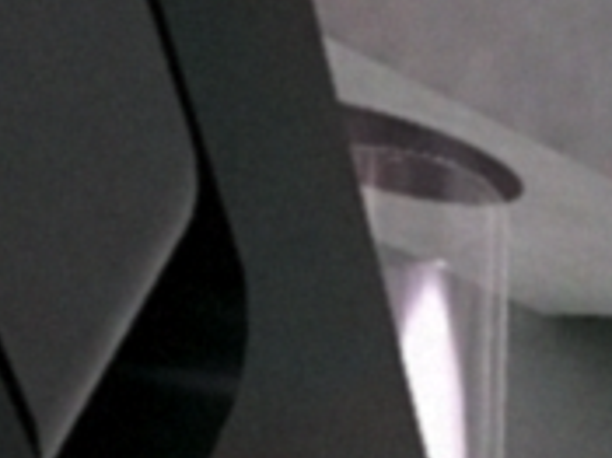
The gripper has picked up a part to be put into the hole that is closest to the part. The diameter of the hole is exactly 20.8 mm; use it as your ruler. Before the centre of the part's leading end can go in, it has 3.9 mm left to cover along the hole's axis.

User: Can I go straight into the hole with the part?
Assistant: Not yet. Tilt the part's tail end 12 degrees left and 12 degrees away from the camera, pivoting on its leading end. Shift the part 0.5 mm towards the camera. Then push it straight in.
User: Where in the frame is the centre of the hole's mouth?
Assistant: (375,152)
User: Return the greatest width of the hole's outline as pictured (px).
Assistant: 305
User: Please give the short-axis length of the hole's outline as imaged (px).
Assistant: 75
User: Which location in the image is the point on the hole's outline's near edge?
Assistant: (386,113)
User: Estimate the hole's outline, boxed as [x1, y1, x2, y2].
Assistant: [229, 94, 524, 205]
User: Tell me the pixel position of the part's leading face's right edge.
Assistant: (505,220)
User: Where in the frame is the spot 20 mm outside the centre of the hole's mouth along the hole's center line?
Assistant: (294,432)
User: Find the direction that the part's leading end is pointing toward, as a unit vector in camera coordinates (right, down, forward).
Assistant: [0.08, -0.91, 0.41]
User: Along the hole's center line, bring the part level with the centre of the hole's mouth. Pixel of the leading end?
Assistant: (376,154)
